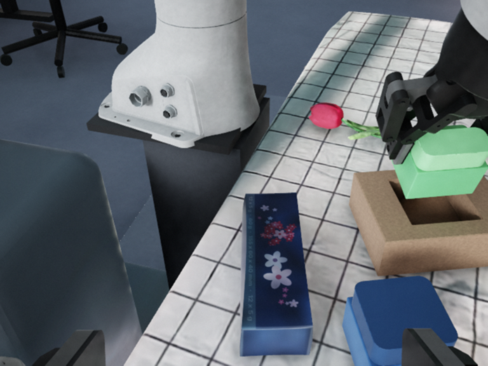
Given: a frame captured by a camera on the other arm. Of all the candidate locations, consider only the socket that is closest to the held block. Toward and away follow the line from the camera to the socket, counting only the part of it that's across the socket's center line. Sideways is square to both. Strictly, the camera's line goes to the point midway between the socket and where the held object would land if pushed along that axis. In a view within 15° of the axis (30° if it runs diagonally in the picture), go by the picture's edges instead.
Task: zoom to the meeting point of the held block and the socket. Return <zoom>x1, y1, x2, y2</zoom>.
<zoom>308, 100, 488, 280</zoom>
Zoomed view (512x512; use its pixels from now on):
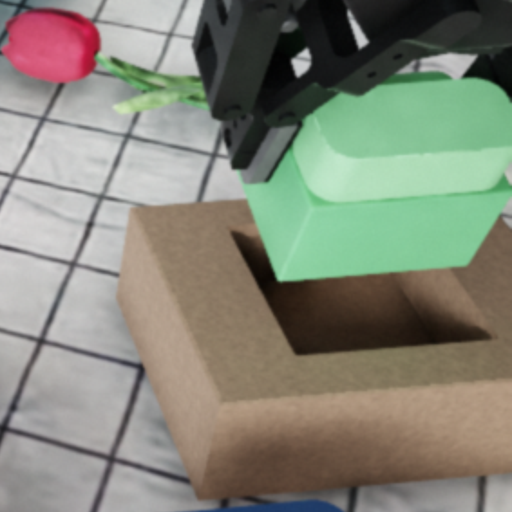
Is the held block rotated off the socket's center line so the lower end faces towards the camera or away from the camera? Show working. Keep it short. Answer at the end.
Lower end at (341, 198)
50 mm back along its center line: (390, 94)
If it were straight, that would be at (376, 69)
The difference has a component of 17.6 px towards the camera
At about 1.68 px/mm, that's 17.6 / 1.68 = 10.5 mm
Its top leans asin(10.5 / 50) = 12° that way, so its lower end points away from the camera
Final answer: away
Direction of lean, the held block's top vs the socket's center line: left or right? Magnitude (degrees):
right, 7°
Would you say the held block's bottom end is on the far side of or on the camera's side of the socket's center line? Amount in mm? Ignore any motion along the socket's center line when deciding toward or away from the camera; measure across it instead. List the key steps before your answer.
Lower end at (341, 198), socket at (355, 279)
Gap along the axis ≈ 26.3 mm
Pushed straight in, it lands at (324, 259)
Its miss has a component of 11.4 px away from the camera
Scale that way ≈ 1.79 px/mm
Offset = 11.4 / 1.79 = 6.4 mm
Final answer: far side, 6.4 mm
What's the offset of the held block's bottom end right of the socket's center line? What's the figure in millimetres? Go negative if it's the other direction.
-11.4
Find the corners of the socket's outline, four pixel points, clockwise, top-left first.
(226, 226), (409, 212), (499, 339), (295, 355)
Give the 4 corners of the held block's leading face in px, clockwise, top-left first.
(222, 135), (399, 122), (468, 266), (277, 282)
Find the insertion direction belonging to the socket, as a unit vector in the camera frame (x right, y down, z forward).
[0.02, 0.78, 0.63]
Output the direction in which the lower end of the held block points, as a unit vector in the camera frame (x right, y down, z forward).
[0.00, 0.61, 0.79]
